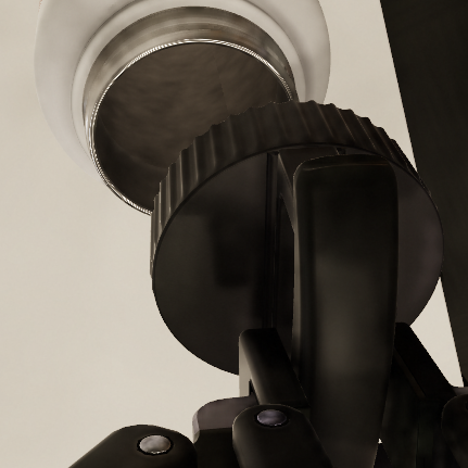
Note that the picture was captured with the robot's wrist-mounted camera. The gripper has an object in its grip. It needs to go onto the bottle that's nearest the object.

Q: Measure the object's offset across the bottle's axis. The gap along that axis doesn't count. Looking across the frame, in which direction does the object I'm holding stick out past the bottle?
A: To the right.
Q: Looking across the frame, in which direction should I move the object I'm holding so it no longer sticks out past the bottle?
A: To the left.
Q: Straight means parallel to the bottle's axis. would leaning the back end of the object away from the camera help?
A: yes
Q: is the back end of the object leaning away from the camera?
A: no
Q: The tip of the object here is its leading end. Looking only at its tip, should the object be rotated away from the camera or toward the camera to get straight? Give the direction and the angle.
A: Toward the camera, 4°
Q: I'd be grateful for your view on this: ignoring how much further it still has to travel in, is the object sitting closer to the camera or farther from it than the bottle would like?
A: farther
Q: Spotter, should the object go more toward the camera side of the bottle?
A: Yes
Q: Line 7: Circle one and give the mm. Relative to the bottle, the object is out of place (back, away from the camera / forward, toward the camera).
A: Back, away from the camera, 14 mm
